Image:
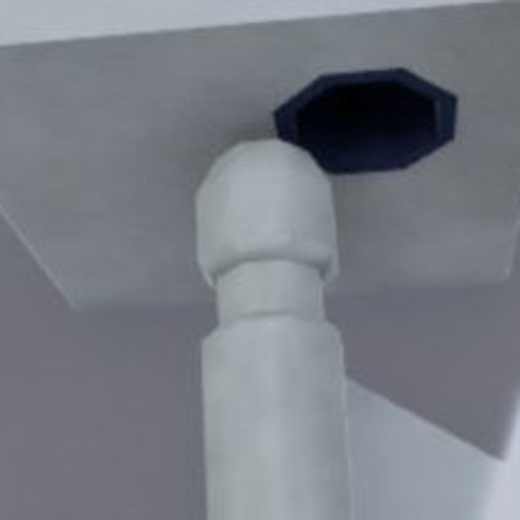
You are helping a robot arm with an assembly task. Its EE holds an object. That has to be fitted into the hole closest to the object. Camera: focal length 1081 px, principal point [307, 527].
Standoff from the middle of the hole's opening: 5 mm
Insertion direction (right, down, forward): [-0.03, -0.98, 0.20]
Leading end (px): [264, 162]
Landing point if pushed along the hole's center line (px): [262, 111]
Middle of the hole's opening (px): [365, 126]
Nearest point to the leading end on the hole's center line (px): [368, 175]
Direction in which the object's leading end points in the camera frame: [-0.05, -0.98, 0.19]
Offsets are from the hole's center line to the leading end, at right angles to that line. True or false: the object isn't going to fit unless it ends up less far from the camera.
False
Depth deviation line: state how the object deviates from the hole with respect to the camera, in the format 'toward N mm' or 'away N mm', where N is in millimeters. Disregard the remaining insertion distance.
toward 3 mm
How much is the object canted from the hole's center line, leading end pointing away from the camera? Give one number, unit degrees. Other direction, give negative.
-1.0
